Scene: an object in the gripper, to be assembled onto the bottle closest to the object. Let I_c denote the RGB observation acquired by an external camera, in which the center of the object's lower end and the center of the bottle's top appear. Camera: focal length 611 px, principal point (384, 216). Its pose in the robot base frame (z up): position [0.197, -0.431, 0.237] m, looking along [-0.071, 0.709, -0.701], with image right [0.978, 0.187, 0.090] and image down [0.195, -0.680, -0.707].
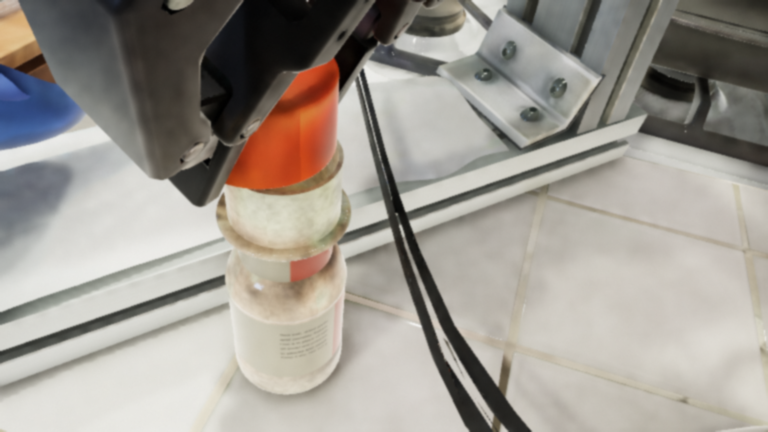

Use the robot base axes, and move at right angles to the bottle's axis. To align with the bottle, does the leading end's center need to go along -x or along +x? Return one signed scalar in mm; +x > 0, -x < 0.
3.6
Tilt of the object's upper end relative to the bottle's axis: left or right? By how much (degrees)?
0.5° left
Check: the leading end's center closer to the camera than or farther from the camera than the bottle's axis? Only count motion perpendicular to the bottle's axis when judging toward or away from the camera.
closer
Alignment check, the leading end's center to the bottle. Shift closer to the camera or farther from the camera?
farther
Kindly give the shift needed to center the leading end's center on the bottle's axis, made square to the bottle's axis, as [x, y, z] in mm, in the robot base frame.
[3.6, 6.5, 0.0]
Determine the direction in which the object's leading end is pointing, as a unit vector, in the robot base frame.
[0.01, 0.00, -1.00]
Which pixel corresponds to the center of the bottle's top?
(282, 153)
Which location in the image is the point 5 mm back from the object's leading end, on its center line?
(262, 127)
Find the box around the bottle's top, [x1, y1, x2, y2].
[220, 117, 343, 195]
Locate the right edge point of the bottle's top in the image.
(344, 152)
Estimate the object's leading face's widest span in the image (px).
149
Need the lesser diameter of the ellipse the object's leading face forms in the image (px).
91
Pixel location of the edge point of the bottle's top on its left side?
(219, 155)
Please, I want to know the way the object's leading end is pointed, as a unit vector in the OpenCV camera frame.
[-0.08, 0.71, 0.70]
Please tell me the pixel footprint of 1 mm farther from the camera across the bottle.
2.1
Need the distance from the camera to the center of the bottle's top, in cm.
19.3 cm
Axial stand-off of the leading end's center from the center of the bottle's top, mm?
9.1 mm
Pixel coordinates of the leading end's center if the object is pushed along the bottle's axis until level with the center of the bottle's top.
(264, 164)
